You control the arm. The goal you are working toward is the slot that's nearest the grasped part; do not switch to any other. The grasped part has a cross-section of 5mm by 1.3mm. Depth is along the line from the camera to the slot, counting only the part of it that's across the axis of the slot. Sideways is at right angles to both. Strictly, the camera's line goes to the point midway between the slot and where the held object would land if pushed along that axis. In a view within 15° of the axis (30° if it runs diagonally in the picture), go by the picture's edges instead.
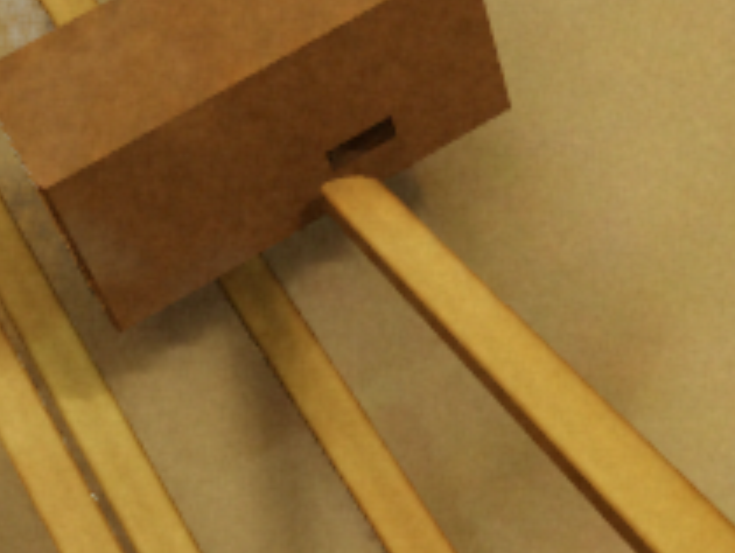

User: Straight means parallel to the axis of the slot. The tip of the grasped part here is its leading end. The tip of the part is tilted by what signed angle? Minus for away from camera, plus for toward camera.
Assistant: -25°
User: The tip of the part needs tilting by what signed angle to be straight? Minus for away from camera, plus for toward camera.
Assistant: +25°
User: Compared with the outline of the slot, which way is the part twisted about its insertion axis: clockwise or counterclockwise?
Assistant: It's twisted clockwise.
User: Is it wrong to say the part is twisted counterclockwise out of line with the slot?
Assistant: Yes
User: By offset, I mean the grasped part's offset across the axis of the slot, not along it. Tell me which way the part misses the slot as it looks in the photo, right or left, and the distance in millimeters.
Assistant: Left, 3 millimeters
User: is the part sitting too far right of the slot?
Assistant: no
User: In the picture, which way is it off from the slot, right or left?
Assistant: left
